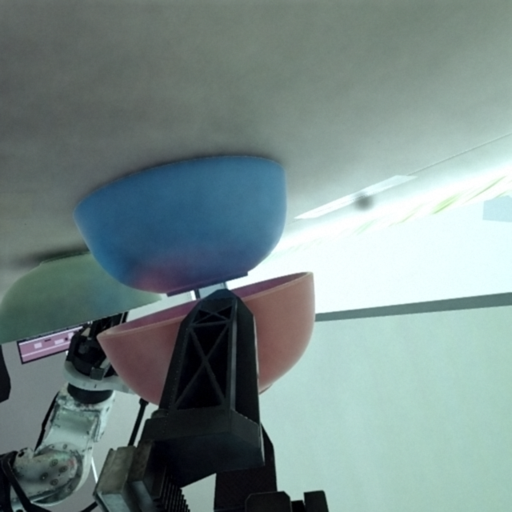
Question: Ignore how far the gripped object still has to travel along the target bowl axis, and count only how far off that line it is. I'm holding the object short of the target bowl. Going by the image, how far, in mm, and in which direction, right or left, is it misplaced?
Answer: 1 mm, left
